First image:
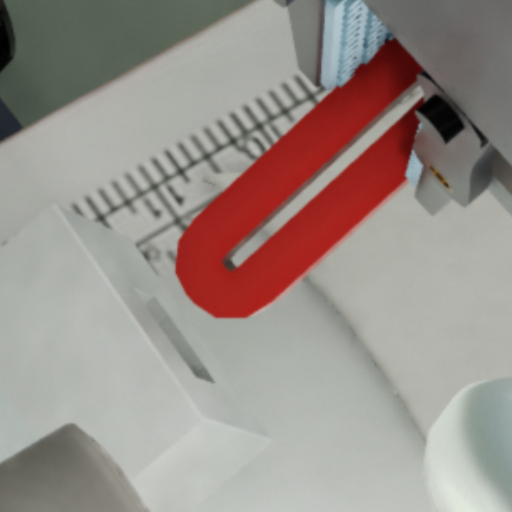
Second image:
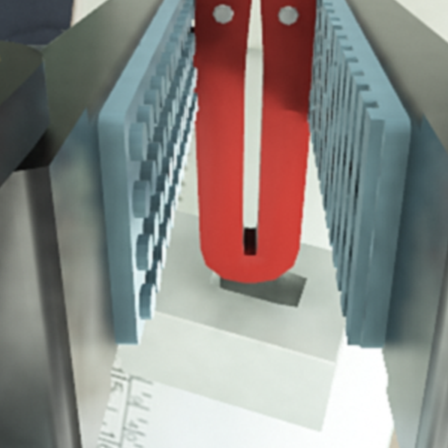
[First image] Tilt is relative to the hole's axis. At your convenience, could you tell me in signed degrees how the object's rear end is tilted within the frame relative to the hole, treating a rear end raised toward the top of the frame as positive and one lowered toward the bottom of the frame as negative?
+1.8°
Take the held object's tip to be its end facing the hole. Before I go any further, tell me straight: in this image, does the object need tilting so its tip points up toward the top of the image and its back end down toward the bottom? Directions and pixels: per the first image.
Yes
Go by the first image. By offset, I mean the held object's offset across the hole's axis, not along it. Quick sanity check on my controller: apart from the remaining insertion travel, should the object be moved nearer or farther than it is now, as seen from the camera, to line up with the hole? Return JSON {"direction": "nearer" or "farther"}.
{"direction": "farther"}
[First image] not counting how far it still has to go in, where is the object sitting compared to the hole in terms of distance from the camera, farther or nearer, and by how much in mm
nearer, 3.3 mm
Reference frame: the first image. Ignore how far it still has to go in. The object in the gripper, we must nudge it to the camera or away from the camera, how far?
Away from the camera, 3.3 mm.
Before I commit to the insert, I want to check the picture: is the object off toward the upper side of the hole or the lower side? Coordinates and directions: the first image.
It's off toward the upper side in the picture.
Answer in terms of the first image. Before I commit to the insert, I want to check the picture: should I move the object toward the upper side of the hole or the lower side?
Move it toward the lower side in the picture.
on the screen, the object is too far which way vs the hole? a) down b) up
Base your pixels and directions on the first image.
b
